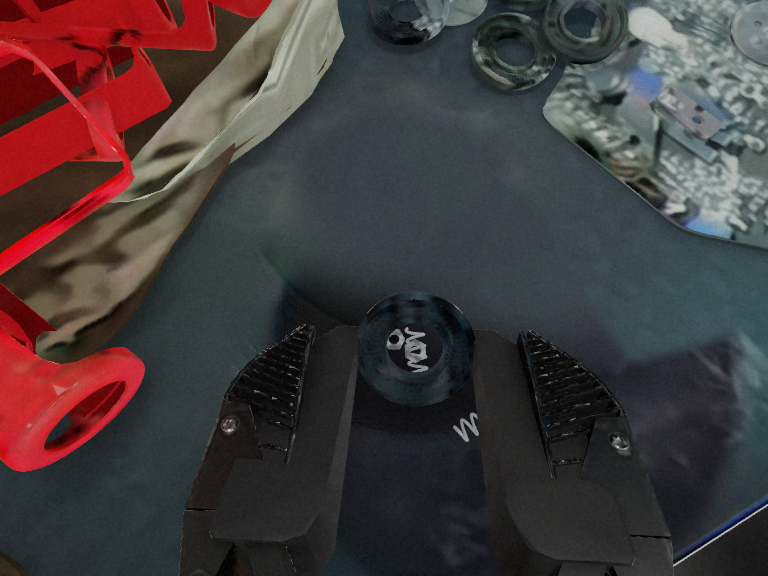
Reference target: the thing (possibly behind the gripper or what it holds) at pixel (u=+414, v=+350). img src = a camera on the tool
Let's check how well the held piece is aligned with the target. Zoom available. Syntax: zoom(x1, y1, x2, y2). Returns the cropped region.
zoom(320, 220, 500, 400)
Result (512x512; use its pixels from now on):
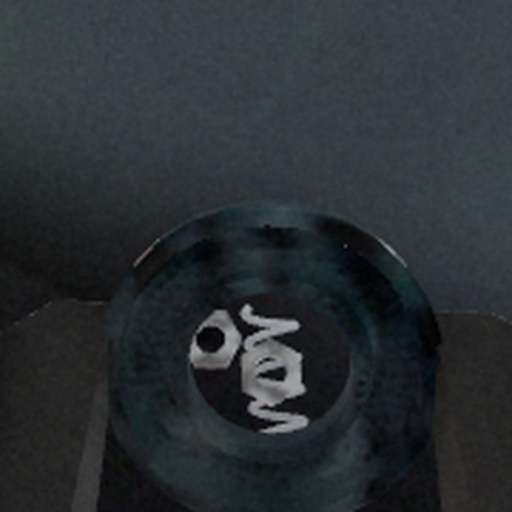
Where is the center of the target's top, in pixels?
(269, 371)
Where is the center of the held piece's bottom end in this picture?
(270, 358)
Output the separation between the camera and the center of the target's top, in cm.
18.3 cm
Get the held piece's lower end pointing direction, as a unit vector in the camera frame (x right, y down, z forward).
[0.09, -0.23, 0.97]
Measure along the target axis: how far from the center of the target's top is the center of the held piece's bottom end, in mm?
Hard to tell when looking along the axis: probably 12 to 31 mm. A side view would help.
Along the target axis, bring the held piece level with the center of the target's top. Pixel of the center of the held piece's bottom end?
(267, 369)
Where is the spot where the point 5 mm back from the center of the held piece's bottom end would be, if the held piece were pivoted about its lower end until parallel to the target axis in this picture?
(271, 354)
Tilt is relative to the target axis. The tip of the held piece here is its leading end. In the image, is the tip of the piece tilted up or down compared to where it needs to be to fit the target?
up
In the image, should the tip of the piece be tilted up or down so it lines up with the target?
down
